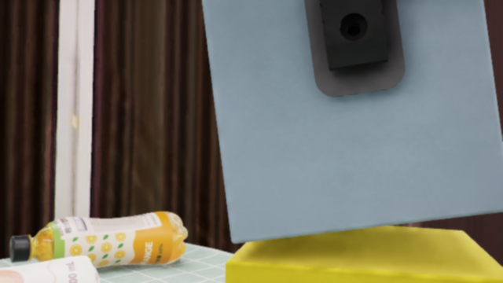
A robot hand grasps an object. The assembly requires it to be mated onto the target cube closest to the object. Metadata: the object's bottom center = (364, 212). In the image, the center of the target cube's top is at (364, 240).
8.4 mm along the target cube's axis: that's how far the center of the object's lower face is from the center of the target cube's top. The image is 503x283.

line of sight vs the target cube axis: 79°
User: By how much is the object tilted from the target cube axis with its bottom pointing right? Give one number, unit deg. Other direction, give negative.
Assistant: 10
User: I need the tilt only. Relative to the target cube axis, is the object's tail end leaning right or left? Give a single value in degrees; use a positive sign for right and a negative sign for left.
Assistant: -10
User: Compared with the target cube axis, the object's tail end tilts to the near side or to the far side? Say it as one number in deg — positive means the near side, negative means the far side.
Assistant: 0
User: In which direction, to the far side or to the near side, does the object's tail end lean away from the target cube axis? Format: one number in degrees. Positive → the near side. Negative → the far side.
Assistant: 0
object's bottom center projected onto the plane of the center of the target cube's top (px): (364, 239)
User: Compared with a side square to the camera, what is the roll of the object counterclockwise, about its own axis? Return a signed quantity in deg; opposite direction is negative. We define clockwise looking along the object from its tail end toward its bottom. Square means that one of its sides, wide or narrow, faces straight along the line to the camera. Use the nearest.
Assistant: -1
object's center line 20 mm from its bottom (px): (356, 149)
